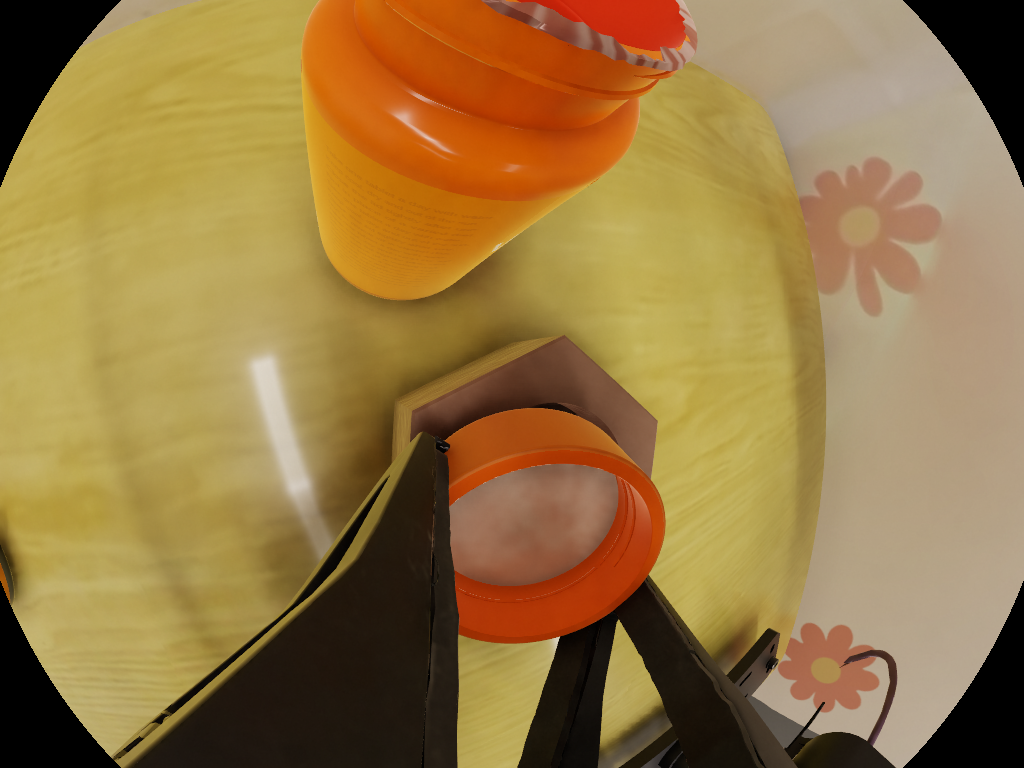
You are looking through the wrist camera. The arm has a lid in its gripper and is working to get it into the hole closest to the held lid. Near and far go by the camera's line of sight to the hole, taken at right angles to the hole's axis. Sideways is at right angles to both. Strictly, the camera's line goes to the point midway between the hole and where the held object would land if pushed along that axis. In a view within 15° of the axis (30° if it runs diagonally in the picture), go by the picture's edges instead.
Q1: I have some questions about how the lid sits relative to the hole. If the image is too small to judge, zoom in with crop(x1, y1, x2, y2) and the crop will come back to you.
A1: crop(190, 280, 670, 760)
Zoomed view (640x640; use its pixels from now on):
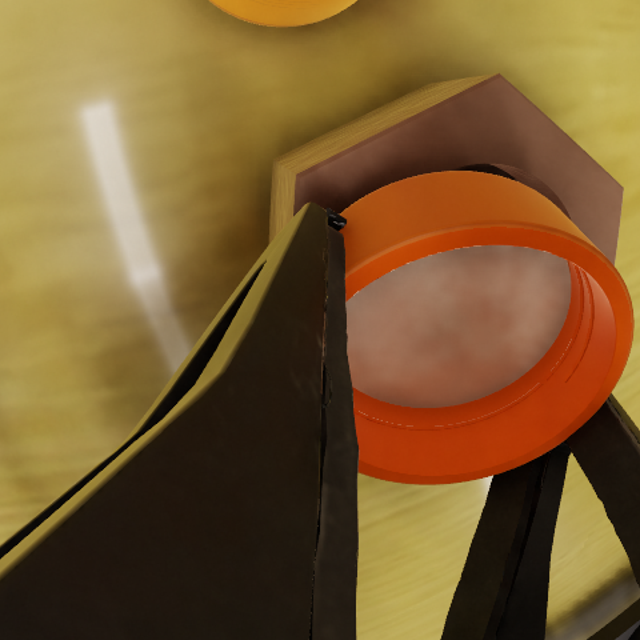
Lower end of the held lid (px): [444, 307]
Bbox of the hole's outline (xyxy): [356, 163, 579, 403]
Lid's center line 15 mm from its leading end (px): [464, 367]
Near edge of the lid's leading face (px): [324, 225]
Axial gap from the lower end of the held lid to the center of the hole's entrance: 10.5 mm
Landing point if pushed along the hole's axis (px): [419, 288]
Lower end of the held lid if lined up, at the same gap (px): [510, 308]

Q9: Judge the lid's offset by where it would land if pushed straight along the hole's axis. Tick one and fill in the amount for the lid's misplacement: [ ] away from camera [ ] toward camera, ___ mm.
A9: Toward camera, 12.0 mm

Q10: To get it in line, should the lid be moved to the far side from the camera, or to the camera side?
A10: To the far side from the camera, 12.0 mm.

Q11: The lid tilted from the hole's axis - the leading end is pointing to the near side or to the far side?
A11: Far side

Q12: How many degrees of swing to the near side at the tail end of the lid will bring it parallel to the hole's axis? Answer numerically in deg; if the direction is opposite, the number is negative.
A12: -2

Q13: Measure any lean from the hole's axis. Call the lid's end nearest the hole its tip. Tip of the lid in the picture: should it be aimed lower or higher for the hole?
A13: lower

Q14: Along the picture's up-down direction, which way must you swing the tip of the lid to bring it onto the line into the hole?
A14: Downward
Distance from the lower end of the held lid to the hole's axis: 13.4 mm
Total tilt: 21 deg
